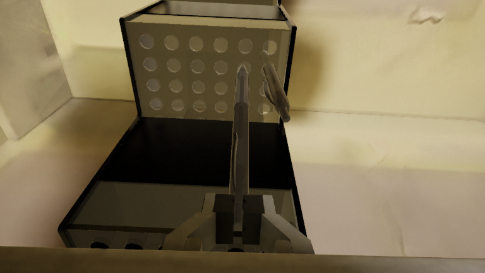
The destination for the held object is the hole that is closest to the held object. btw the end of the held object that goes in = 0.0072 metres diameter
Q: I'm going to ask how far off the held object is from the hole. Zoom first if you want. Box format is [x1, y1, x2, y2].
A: [190, 20, 290, 120]
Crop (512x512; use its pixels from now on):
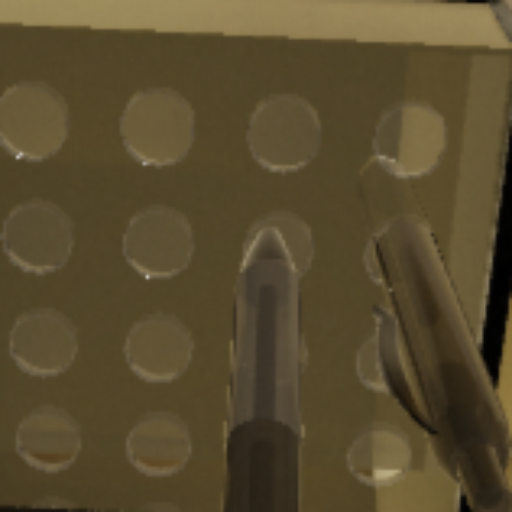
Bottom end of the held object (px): (269, 233)
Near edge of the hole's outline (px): (280, 219)
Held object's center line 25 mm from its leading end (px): (266, 321)
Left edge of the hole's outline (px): (246, 249)
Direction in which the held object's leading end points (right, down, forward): [0.02, -0.72, 0.69]
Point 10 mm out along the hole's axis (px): (277, 273)
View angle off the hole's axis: 20°
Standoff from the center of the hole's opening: 2.6 mm
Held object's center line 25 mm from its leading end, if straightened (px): (265, 291)
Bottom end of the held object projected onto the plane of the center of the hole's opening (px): (269, 228)

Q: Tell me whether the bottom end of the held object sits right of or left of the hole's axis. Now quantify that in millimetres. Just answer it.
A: 1.7 mm left

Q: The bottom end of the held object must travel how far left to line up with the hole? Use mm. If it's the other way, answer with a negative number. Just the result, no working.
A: -1.7

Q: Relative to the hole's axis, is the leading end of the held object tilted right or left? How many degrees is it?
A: 1° left

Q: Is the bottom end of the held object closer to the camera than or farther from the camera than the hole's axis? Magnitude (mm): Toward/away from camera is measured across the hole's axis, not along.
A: 3.9 mm closer

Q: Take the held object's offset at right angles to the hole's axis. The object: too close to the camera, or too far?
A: Too close

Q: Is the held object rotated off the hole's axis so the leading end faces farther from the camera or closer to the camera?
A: Closer

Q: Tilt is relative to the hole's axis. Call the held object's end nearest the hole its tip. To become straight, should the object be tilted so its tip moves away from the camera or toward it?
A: It should be tilted so its tip moves away from the camera.
